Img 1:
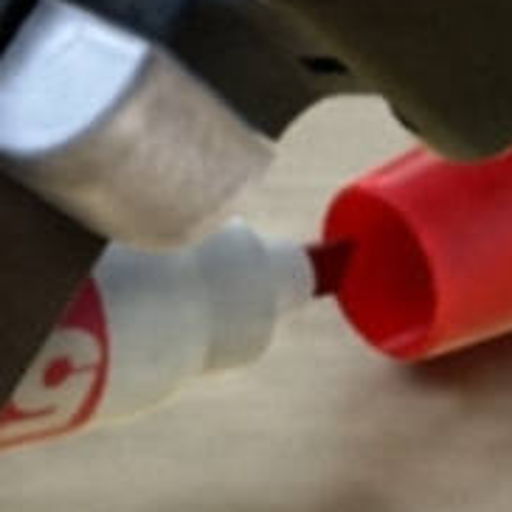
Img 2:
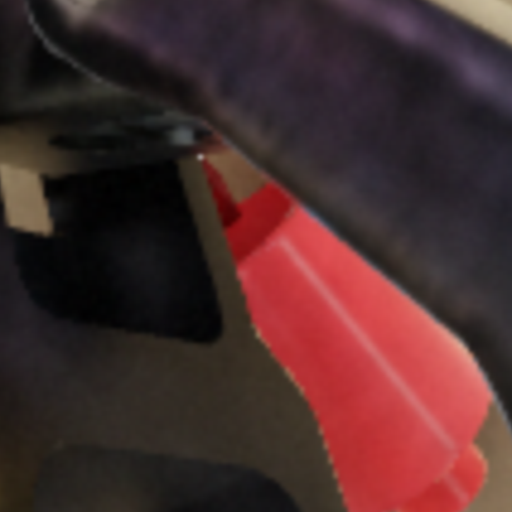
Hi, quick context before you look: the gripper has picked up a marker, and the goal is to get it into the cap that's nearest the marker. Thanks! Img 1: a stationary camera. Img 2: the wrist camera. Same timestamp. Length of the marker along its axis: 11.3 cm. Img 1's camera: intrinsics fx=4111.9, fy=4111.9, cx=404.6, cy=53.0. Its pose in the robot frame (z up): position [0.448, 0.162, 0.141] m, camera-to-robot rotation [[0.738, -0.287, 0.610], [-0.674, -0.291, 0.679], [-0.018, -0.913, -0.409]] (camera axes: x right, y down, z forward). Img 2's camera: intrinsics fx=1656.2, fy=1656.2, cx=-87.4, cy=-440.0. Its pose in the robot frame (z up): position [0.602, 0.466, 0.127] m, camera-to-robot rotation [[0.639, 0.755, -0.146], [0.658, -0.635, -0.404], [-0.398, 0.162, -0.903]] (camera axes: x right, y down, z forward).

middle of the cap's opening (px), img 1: (380, 272)
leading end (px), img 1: (349, 253)
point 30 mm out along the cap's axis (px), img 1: (91, 397)
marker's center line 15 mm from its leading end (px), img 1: (205, 283)
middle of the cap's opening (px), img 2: (240, 233)
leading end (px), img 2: (230, 218)
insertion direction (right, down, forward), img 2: [0.64, 0.76, -0.15]
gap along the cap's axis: 0.22 cm
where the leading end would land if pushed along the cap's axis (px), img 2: (247, 238)
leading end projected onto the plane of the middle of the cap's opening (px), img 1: (369, 244)
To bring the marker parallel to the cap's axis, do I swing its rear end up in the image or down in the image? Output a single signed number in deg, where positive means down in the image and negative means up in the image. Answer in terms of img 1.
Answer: +9
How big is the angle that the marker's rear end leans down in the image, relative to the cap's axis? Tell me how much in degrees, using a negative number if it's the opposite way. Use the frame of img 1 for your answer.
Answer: -9
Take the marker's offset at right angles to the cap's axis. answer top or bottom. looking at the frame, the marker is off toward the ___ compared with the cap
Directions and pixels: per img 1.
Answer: top
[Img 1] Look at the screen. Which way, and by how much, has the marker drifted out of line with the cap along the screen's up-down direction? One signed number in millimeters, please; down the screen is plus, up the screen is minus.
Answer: -2.5 mm
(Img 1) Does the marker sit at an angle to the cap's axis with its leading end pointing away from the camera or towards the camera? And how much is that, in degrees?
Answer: 4° away
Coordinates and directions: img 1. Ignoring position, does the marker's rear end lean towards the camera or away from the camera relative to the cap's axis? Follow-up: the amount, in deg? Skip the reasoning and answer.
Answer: 4° towards
